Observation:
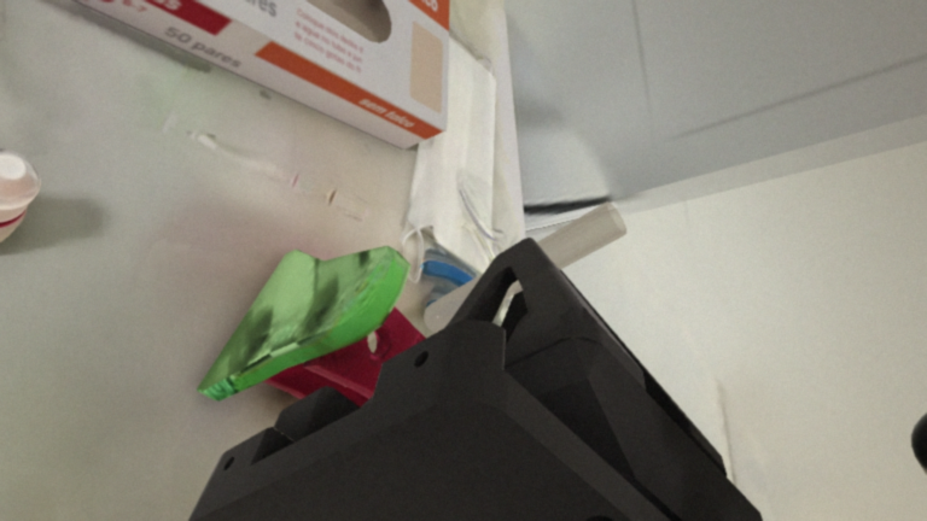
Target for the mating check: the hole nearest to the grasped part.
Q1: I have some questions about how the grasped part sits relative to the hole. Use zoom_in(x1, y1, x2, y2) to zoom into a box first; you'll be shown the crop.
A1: zoom_in(300, 220, 490, 410)
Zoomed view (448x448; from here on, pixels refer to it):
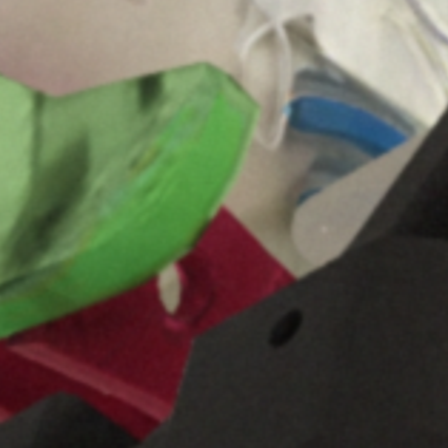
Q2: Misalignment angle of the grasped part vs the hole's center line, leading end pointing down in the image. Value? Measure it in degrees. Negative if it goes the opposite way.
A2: 17
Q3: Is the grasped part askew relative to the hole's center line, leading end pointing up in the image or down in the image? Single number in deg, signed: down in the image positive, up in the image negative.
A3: 17
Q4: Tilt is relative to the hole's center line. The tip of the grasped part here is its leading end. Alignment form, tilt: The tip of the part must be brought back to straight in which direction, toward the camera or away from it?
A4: The tip must be brought back 6° away from the camera.
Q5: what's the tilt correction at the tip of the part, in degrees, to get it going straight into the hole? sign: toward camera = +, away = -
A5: -6°
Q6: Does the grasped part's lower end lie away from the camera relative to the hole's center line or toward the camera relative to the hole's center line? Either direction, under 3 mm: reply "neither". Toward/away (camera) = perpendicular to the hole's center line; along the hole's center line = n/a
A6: Toward
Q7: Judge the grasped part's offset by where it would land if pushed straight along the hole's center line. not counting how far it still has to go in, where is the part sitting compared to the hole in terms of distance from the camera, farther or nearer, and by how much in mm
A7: nearer, 9.5 mm
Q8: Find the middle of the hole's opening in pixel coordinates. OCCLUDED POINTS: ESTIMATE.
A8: (188, 281)
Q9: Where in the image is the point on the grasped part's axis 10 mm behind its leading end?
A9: (350, 216)
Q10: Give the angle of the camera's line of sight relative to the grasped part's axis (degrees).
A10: 55
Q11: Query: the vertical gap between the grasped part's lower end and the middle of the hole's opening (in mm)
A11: 37.0
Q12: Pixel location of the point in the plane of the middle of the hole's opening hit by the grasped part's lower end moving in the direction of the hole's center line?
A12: (143, 268)
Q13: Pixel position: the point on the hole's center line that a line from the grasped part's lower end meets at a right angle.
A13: (346, 259)
